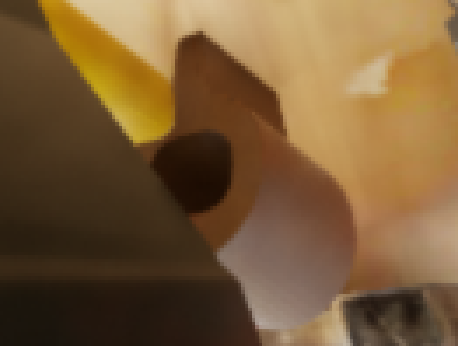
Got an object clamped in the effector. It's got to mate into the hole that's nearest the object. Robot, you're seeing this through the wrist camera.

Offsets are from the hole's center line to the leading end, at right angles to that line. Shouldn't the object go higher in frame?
No
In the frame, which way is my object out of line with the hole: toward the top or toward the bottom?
top
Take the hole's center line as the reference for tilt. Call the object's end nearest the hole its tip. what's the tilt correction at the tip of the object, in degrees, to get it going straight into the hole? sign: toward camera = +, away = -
+15°
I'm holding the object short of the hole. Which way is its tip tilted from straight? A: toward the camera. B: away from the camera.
B
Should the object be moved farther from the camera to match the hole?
No
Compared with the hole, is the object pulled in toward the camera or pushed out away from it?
Pushed out
